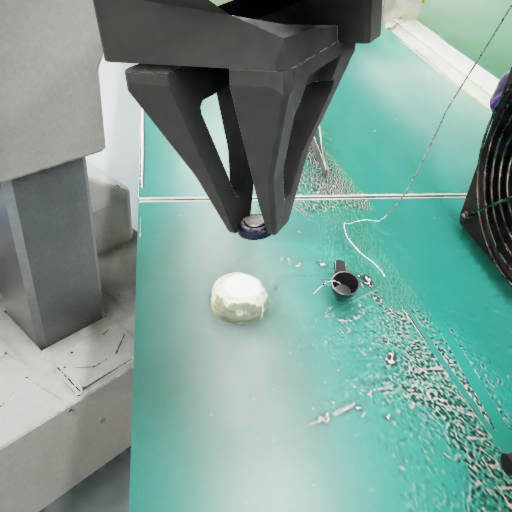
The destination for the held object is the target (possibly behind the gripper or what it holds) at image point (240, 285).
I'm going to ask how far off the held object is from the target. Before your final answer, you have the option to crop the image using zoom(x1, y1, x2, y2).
zoom(190, 200, 330, 340)
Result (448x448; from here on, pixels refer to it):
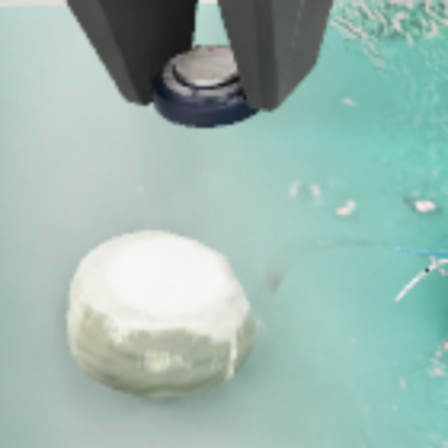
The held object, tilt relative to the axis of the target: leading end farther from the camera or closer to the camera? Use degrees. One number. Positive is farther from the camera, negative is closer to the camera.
-2
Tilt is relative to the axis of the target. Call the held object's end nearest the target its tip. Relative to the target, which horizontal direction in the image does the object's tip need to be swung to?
Left
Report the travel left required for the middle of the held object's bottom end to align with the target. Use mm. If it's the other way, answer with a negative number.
5.1
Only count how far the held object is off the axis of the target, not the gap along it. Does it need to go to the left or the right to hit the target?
left
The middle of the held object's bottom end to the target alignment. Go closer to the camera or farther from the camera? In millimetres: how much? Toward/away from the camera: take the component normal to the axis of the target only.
2.5 mm closer
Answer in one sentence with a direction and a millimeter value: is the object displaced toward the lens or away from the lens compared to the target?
It is displaced 2.5 mm away from the lens.
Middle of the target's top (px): (160, 274)
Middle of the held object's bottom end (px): (211, 95)
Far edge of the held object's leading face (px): (214, 64)
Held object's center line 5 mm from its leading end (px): (208, 63)
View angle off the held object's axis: 59°
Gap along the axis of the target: 29.4 mm
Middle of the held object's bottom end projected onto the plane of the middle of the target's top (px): (196, 266)
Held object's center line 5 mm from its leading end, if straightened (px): (214, 64)
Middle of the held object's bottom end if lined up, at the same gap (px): (172, 103)
